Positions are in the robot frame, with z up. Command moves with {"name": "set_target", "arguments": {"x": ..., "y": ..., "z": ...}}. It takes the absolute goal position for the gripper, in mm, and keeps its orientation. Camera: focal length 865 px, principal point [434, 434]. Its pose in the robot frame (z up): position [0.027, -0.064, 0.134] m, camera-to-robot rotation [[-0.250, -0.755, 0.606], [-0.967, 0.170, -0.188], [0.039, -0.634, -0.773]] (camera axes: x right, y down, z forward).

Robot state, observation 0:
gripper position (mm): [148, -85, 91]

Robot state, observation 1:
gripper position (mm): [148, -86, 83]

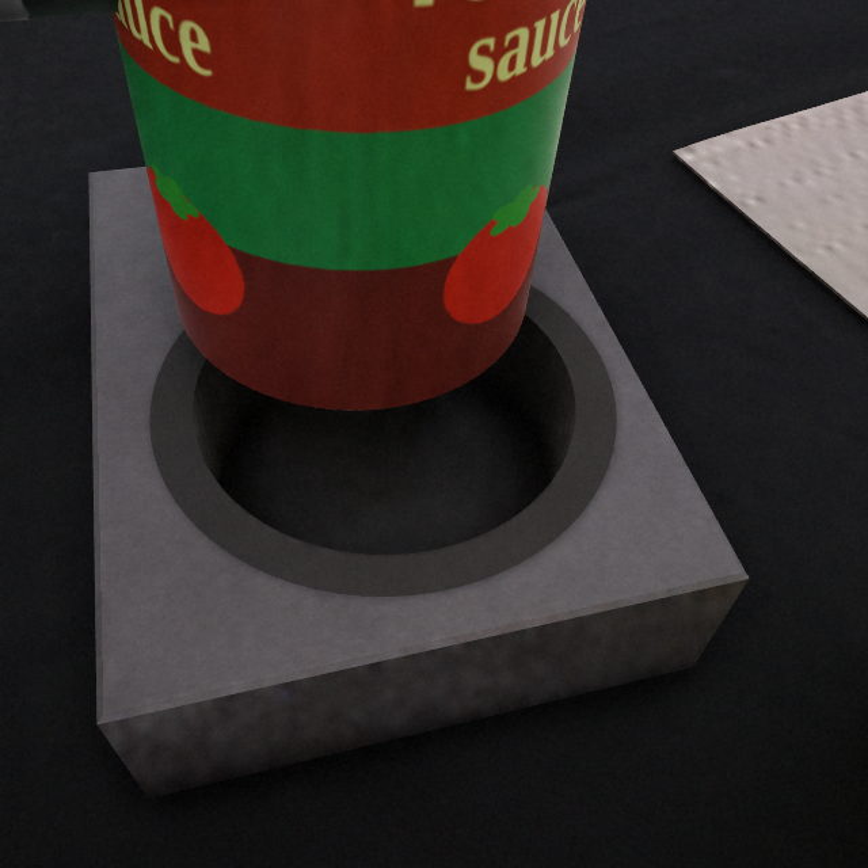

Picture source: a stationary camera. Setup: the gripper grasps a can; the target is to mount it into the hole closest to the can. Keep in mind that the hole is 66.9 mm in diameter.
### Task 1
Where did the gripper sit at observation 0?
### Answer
[148, -85, 91]
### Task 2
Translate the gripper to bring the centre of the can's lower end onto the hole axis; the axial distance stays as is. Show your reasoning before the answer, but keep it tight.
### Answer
Now at [148, -86, 83]
Move by [-20, -1, 0]
x: 148 - 20 = 128
y: -86 - 1 = -87
z: 83 + 0 = 83
So: {"name": "set_target", "arguments": {"x": 128, "y": -87, "z": 83}}
